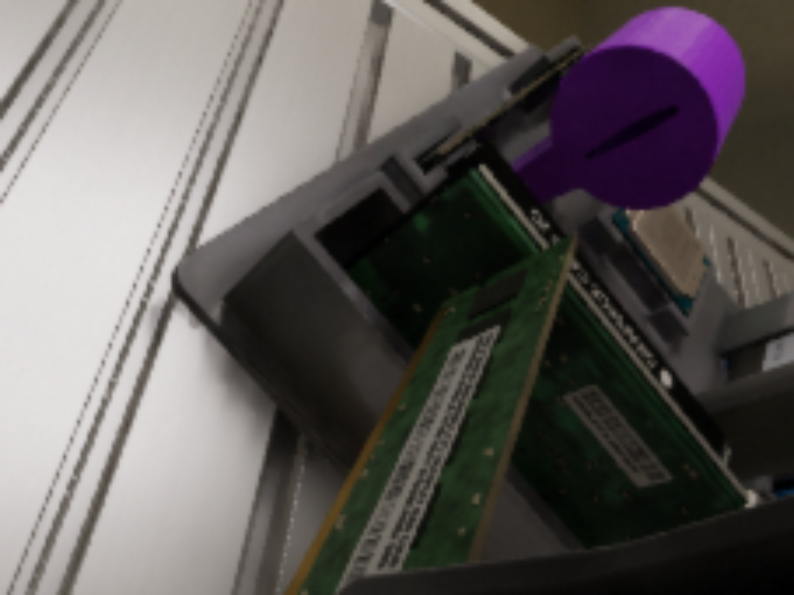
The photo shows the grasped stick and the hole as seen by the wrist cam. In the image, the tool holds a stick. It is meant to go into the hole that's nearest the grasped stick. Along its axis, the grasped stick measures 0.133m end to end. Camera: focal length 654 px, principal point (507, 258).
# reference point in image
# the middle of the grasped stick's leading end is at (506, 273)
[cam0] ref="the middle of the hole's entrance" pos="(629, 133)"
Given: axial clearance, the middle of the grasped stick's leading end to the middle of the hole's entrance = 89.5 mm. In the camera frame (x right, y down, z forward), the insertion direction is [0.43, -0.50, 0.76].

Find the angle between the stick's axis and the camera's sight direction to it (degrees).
39

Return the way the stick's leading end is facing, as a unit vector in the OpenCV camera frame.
[0.25, -0.55, 0.79]

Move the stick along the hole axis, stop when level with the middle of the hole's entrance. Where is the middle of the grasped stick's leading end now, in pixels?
(640, 111)

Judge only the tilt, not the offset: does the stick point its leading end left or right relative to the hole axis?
left

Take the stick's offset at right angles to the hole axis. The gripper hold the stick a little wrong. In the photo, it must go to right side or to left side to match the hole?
Left side

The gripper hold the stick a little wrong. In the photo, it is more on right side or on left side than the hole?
Right side

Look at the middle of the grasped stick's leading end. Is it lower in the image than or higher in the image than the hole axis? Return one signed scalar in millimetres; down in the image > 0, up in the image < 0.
-7

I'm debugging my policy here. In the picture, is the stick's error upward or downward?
Upward
